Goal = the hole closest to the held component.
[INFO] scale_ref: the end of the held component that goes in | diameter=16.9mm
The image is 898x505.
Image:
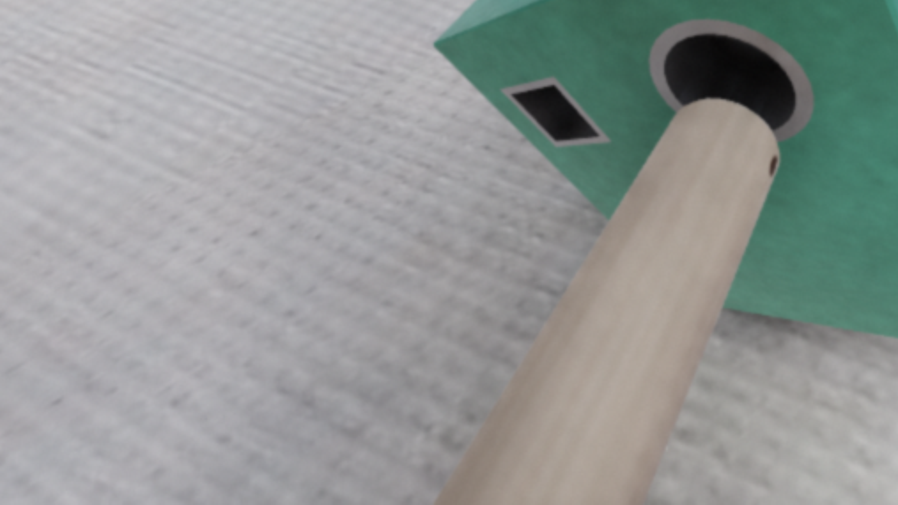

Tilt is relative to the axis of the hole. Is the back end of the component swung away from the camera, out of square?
No

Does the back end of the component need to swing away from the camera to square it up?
Yes

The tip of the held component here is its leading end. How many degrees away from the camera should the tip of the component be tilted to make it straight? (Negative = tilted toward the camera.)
-5.1°

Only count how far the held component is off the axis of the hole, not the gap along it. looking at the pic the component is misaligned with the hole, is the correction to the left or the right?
to the left

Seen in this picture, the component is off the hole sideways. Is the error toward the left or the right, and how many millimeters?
Toward the right, 3.2 mm

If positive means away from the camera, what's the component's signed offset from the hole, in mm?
+1.3 mm

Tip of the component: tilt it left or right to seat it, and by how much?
Left by 2.3°

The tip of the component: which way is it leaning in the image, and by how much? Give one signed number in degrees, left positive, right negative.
-2.3°

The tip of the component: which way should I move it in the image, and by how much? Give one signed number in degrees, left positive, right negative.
2.3°
